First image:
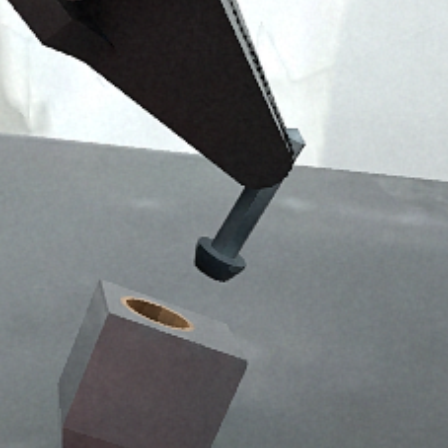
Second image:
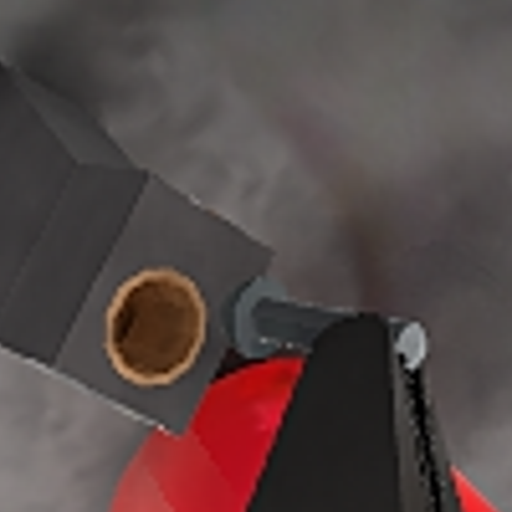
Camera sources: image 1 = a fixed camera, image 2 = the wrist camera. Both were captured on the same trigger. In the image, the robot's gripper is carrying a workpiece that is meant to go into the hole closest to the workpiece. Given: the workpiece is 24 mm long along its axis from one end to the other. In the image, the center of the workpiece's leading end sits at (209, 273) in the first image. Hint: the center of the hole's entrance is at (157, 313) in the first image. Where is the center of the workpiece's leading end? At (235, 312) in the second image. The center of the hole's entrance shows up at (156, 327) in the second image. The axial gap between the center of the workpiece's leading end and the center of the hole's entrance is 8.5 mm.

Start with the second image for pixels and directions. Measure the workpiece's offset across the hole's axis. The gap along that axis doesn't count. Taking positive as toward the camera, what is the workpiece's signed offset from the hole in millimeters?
-3.2 mm

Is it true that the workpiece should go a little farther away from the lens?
No

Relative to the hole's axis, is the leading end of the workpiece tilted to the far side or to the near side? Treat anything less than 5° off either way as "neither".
near side

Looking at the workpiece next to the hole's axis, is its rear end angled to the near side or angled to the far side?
far side
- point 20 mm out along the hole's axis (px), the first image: (211, 184)
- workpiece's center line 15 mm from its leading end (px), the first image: (263, 183)
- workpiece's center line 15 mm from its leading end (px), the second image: (348, 335)
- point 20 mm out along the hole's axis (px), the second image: (258, 359)
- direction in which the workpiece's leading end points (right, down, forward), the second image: [-0.71, -0.15, 0.69]
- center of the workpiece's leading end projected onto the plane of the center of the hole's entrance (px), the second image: (193, 301)
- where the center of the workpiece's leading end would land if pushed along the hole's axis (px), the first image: (186, 328)

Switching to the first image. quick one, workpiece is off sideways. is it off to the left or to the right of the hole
to the right
